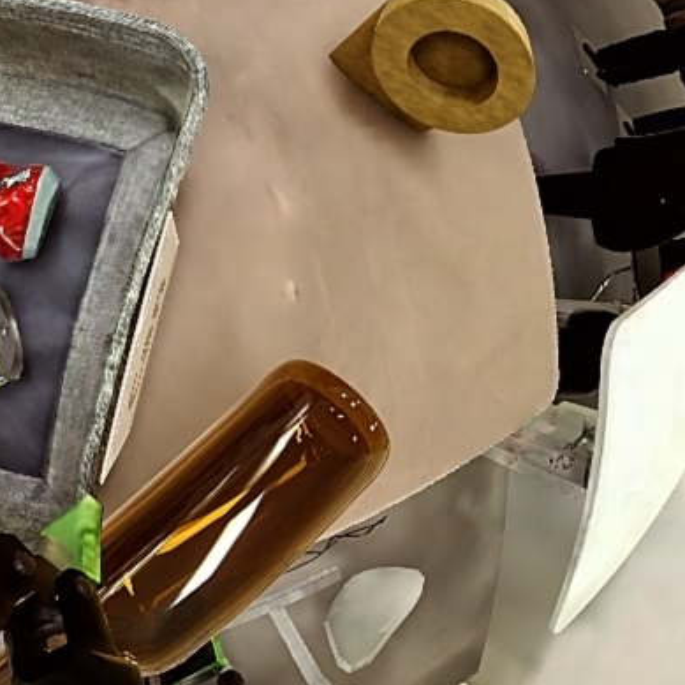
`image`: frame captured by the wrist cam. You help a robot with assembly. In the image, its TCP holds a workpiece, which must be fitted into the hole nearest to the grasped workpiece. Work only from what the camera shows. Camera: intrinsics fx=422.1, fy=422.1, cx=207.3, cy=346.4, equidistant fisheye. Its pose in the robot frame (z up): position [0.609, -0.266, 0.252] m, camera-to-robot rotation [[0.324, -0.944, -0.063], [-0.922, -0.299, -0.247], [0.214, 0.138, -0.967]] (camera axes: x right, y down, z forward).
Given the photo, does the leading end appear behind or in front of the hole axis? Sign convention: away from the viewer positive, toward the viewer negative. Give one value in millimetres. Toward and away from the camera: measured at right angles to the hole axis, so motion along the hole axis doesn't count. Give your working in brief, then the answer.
Leading end at (339, 407), hole at (452, 70)
Gap along the axis ≈ 200.3 mm
Pushed straight in, it lands at (430, 75)
Its miss has a component of 10.0 px away from the viewer
Scale that way ≈ 1.35 px/mm
Offset = 10.0 / 1.35 = 7.4 mm
Answer: 7.4
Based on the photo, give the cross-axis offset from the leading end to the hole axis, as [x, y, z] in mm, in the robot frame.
[2.2, -5.9, 13.1]
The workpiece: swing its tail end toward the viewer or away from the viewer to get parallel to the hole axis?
away
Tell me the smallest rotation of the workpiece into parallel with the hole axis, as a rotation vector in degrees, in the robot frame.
[6, 3, 23]
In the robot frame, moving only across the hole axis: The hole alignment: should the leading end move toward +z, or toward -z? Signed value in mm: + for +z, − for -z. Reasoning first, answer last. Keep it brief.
Move to the right ≈ 12.5 mm, along [0.01, -0.81, 0.59]
Move away from the viewer ≈ -7.4 mm, along [-0.28, -0.57, -0.77]
z: 12.5 × 0.59 + -7.4 × -0.77 = 13.1 mm
Answer: 13.1
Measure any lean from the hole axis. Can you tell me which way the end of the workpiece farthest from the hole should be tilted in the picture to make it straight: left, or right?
Right
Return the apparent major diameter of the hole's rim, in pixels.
95
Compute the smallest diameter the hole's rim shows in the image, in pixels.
73
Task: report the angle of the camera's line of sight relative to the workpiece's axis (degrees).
70
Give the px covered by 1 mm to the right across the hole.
1.7
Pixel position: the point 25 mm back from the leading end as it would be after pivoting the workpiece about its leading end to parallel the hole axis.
(313, 472)
